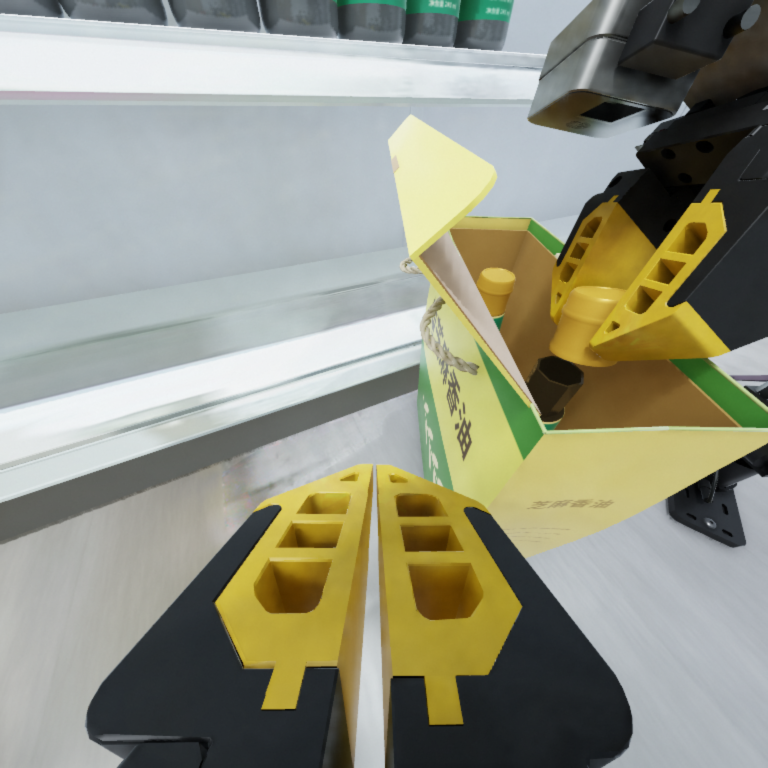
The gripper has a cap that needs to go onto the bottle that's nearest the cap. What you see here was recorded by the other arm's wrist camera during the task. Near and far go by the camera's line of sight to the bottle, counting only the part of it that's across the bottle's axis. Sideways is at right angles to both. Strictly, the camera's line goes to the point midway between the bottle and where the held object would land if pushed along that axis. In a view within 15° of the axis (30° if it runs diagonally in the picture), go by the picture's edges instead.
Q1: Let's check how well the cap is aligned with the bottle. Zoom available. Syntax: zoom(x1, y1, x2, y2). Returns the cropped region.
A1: zoom(490, 250, 660, 420)
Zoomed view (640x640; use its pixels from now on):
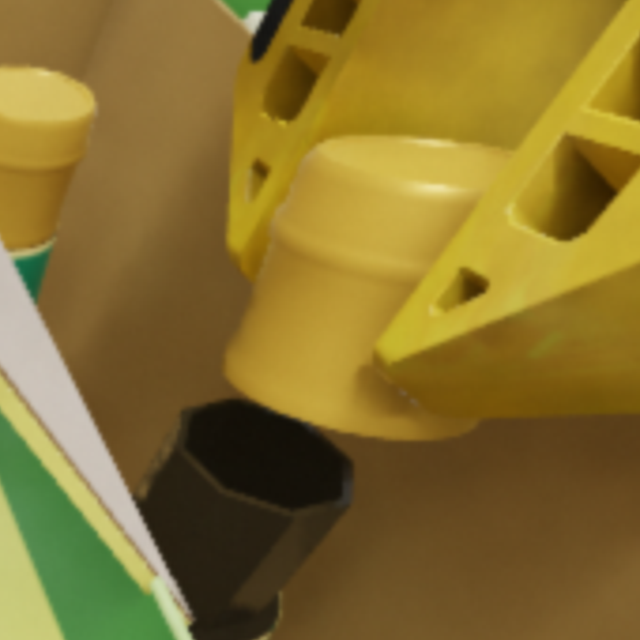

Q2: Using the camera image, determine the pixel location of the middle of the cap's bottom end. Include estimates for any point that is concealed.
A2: (344, 387)

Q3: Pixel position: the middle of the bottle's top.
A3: (264, 454)

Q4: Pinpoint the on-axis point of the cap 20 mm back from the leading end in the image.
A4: (400, 260)

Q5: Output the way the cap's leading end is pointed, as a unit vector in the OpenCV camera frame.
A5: [0.00, 0.84, 0.54]

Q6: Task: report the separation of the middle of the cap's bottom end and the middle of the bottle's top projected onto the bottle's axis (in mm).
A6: 15 mm

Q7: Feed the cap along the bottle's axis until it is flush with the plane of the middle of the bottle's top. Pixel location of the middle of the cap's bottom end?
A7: (295, 455)

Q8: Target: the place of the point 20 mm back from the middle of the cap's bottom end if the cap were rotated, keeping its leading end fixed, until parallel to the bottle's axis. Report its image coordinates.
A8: (423, 277)

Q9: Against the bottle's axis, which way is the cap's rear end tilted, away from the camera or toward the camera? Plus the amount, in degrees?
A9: Away, 10 degrees

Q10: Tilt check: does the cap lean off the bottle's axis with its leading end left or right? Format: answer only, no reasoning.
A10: Right

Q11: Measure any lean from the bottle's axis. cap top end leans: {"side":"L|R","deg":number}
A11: {"side":"L","deg":10}

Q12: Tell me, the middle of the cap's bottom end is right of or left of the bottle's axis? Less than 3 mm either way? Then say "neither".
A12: Right

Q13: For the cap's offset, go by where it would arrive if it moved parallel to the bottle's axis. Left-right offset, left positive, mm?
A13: -4 mm

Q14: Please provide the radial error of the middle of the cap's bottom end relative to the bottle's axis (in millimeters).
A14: 5 mm
